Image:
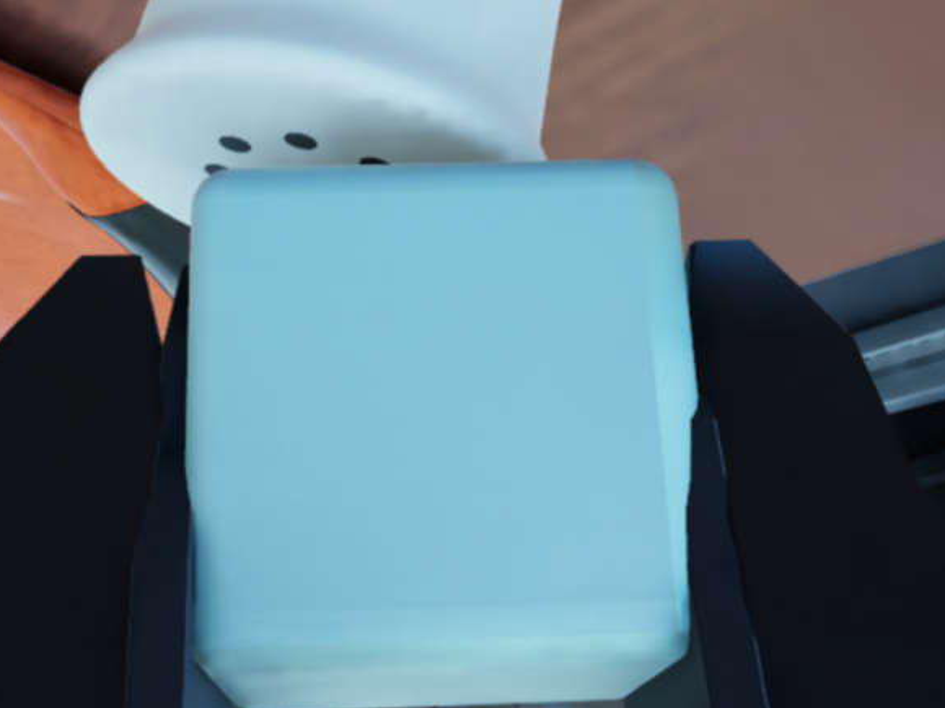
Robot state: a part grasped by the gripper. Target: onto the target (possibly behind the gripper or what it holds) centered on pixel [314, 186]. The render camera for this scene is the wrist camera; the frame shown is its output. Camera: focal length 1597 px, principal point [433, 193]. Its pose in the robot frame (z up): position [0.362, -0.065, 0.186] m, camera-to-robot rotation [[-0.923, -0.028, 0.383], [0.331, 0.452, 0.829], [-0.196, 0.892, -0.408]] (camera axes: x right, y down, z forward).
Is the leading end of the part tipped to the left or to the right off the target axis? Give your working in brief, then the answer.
Leading end at [427, 238]
20 mm back along its center line: [441, 590]
If it were straight, that would be at [353, 580]
The difference has a component of 88.7 px to the right
At about 18.89 px/mm, that's 88.7 / 18.89 = 4.7 mm
Its rear end leans asin(4.7 / 20) = 14° that way, so its leading end points to the left
=> left
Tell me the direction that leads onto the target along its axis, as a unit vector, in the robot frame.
[0.00, 0.00, -1.00]
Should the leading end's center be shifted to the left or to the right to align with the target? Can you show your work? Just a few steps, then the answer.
Leading end at [427, 238], target at [314, 186]
Gap along the axis ≈ 3.2 mm
Pushed straight on, it lands at [438, 189]
Its miss has a component of 121.2 px to the right
Scale that way ≈ 16.77 px/mm
Offset = 121.2 / 16.77 = 7.2 mm
=> left
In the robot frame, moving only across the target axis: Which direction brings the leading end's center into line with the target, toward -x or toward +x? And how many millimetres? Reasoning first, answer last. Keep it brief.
Move to the right ≈ -7.2 mm, along [-0.89, 0.46, 0.00]
Move further from the camera ≈ 3.9 mm, along [0.46, 0.89, 0.00]
x: -7.2 × -0.89 + 3.9 × 0.46 = 8.2 mm
=> 8.2 mm +x
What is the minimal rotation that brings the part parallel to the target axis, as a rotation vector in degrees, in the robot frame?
[6, 12, 0]
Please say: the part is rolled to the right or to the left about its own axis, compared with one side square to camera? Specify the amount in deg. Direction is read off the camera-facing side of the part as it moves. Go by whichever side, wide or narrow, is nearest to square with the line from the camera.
2 degrees right
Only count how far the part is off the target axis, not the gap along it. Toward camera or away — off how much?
3.9 mm toward the camera.
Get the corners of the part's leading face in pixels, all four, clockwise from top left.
[189, 155], [677, 145], [612, 302], [230, 312]
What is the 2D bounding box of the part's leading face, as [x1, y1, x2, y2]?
[189, 145, 677, 312]
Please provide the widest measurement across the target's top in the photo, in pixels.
493
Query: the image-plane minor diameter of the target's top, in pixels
195
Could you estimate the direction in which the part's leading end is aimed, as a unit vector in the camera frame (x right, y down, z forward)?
[-0.04, -0.92, 0.39]
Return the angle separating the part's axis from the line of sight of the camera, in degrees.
69
